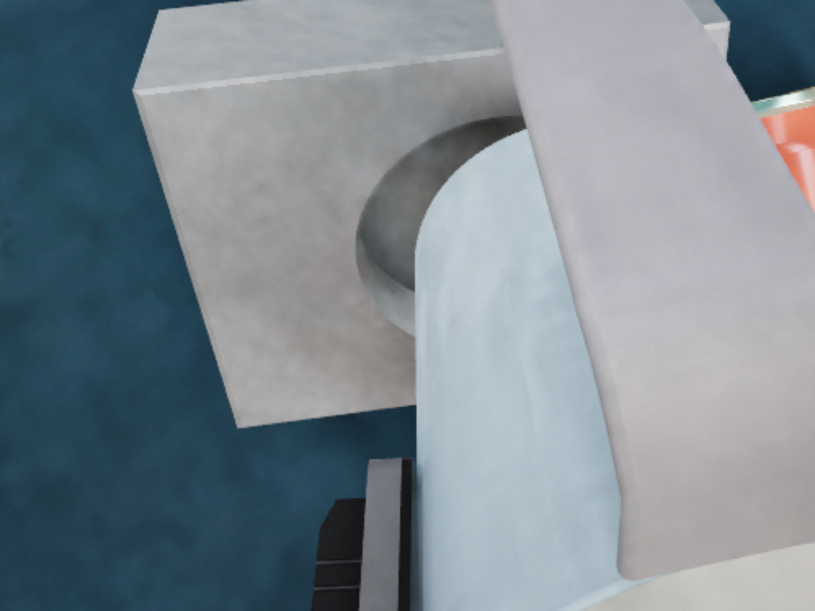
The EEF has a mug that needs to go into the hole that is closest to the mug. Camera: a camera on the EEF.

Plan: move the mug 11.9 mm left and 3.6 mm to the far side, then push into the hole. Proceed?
Yes. It's already straight, so go ahead.
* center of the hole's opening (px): (504, 244)
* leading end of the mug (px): (561, 245)
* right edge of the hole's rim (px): (648, 204)
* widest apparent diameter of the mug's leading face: 294 px
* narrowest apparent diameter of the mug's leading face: 229 px
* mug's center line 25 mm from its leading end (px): (589, 322)
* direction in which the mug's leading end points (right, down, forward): [-0.13, -0.57, 0.81]
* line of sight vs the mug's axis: 39°
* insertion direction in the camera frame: [-0.11, -0.59, 0.80]
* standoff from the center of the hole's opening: 9.8 mm
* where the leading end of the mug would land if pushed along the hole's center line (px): (552, 218)
